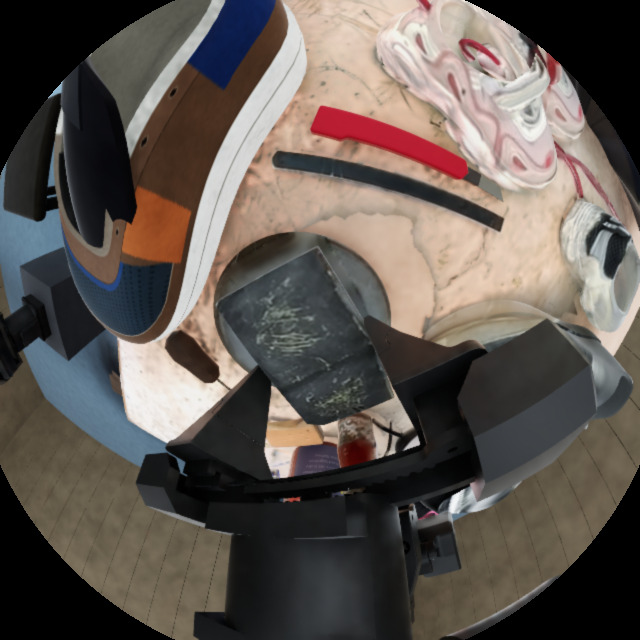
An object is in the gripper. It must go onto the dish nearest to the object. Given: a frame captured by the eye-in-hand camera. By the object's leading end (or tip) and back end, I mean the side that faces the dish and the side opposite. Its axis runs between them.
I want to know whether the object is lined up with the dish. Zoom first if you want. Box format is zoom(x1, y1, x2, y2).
zoom(100, 110, 490, 500)
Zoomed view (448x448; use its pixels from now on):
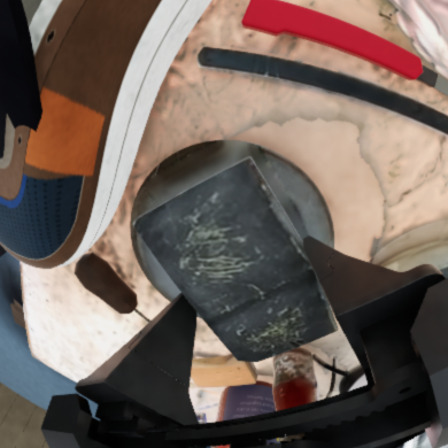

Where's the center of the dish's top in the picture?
(227, 250)

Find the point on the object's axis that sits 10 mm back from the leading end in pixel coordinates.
(244, 282)

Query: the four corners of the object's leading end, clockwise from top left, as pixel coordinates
(138, 216), (250, 146), (341, 318), (242, 354)

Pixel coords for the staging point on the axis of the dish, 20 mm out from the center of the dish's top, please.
(223, 267)

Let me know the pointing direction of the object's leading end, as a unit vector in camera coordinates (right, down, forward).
[0.08, -0.41, 0.91]

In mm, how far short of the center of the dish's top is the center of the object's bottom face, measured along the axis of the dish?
31 mm

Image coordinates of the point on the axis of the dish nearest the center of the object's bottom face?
(221, 278)

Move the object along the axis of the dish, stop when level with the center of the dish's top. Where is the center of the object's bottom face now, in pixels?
(249, 244)

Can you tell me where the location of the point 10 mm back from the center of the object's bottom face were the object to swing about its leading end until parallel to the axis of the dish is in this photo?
(245, 283)

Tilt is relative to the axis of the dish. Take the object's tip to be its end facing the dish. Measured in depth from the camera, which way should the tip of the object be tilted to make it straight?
Toward the camera

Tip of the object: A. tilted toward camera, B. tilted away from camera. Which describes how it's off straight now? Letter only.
B

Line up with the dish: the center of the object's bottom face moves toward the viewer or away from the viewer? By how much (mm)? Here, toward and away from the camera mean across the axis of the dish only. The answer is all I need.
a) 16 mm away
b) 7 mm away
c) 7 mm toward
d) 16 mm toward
b

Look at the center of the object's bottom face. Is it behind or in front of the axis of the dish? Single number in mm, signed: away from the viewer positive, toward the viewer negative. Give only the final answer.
-7

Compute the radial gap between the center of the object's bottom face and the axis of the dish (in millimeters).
15
